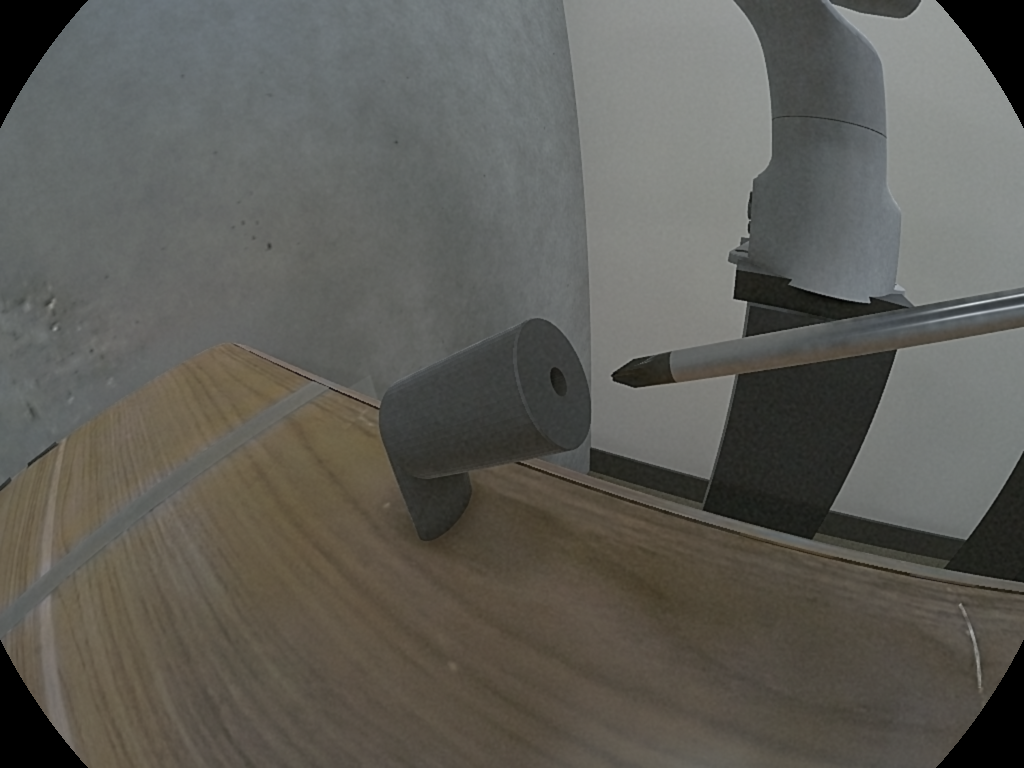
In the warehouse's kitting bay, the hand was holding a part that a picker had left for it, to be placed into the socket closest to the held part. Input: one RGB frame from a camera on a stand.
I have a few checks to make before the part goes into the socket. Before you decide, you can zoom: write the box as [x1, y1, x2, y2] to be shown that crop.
[490, 280, 740, 530]
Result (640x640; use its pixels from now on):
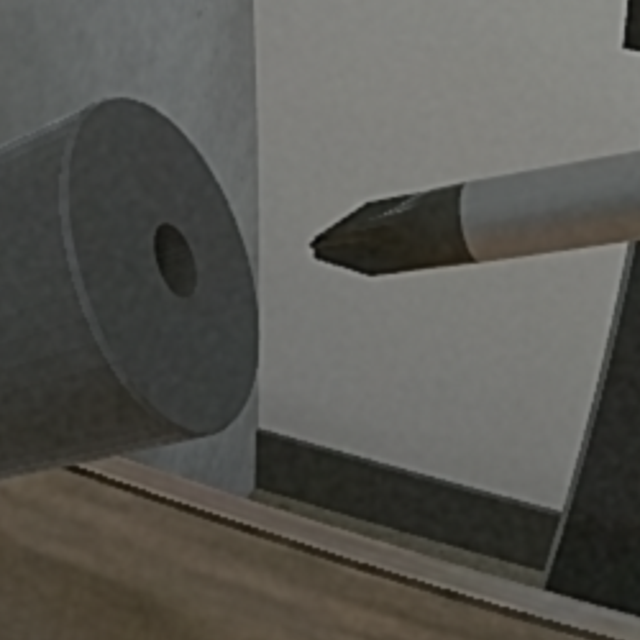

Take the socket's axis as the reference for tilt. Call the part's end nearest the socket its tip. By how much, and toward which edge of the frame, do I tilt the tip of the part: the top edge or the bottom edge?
7° toward the bottom edge

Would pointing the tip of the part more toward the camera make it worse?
No
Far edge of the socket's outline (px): (193, 255)
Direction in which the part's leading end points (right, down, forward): [-0.70, 0.12, 0.70]
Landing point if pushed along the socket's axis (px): (189, 287)
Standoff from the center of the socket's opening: 11.9 mm
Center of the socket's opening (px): (175, 260)
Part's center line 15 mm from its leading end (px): (488, 219)
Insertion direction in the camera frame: [-0.78, 0.28, 0.56]
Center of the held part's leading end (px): (314, 247)
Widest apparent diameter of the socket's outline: 78 px
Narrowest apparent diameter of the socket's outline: 36 px
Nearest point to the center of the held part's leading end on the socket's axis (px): (301, 218)

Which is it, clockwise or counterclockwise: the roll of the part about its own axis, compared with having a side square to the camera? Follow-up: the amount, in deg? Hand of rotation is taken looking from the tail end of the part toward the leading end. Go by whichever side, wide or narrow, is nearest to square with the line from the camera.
Counterclockwise, 23°
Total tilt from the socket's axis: 13°
